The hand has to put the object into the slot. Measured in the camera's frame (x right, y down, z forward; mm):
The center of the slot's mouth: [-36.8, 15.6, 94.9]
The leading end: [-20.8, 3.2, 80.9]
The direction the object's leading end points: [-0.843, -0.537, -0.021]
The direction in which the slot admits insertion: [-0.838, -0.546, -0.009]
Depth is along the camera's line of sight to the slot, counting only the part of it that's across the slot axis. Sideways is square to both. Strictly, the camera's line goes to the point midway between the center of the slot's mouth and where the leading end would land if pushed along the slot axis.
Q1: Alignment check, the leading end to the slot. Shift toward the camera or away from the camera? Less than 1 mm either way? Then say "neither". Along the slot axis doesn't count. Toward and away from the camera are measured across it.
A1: Away

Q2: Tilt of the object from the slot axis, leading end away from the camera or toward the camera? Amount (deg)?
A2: Toward, 1°

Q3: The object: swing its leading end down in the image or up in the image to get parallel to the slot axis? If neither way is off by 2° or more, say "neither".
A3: neither

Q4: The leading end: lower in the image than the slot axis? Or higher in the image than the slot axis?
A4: Higher
